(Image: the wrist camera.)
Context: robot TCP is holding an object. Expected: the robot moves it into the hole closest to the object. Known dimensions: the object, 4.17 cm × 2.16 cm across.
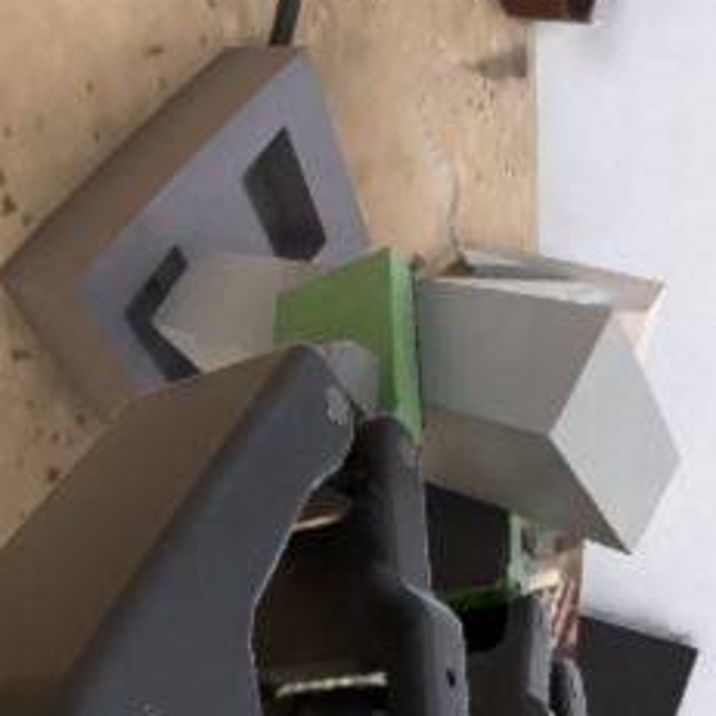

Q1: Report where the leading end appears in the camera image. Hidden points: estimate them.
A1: (226, 337)
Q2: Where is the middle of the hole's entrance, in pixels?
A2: (184, 337)
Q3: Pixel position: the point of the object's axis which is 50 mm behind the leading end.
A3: (363, 375)
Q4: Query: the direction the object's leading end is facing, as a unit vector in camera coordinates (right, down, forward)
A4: [-0.72, -0.19, 0.67]
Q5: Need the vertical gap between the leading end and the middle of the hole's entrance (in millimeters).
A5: 11 mm
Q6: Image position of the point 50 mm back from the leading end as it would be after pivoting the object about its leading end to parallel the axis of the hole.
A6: (404, 380)
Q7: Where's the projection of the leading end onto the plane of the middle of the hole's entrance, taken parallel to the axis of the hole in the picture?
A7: (193, 329)
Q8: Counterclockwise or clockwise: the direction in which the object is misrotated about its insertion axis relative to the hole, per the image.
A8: counterclockwise
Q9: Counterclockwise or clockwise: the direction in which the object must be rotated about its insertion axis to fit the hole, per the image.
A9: clockwise
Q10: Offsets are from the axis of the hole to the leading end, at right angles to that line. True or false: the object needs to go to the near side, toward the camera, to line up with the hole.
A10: True
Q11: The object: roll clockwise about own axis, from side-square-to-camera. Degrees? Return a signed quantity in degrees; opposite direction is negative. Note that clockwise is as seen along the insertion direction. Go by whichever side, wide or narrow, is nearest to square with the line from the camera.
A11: 26
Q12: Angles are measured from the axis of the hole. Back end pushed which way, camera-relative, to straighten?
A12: Away from the camera.
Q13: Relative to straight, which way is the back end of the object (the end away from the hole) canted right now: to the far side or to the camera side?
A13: Camera side
